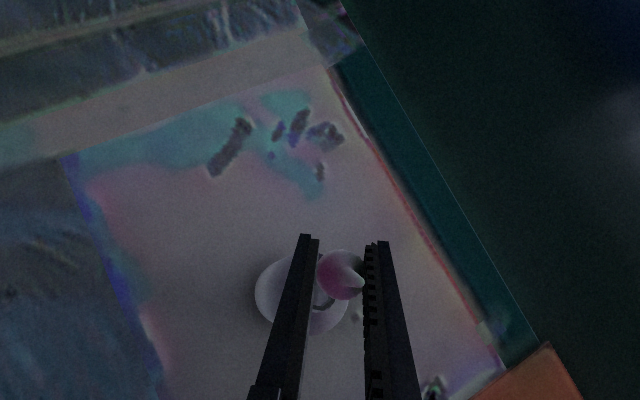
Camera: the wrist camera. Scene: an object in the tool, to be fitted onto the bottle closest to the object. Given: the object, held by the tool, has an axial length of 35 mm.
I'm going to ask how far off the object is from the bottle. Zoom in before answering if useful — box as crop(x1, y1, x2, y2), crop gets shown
crop(290, 210, 410, 330)
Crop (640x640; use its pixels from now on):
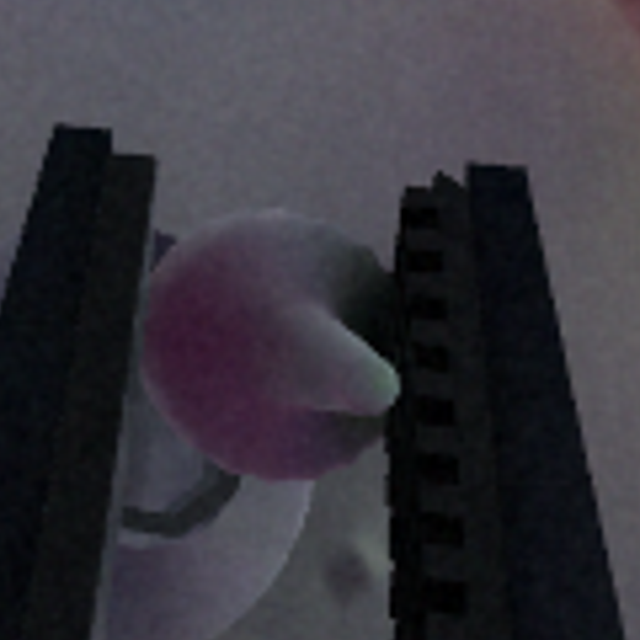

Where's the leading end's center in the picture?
(256, 335)

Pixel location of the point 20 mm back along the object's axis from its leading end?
(308, 359)

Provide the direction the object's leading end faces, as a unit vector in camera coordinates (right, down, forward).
[-0.10, 0.14, 0.99]

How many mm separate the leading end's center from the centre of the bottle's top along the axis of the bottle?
Unclear from nearly end-on: probably 0 to 10 mm. A side view would settle it.

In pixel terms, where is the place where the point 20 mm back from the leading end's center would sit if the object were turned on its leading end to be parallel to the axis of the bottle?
(336, 310)

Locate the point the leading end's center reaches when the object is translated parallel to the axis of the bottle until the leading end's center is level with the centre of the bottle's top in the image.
(245, 339)

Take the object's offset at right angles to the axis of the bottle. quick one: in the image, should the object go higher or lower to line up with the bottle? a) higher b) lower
b

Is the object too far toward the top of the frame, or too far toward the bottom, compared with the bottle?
Too far toward the top

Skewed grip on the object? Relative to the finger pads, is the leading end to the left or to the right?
left

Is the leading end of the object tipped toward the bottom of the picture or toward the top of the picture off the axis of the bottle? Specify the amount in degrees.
7.7° up

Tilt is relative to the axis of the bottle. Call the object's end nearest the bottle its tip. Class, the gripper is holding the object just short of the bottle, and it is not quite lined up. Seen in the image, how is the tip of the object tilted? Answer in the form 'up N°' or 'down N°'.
up 7.7°
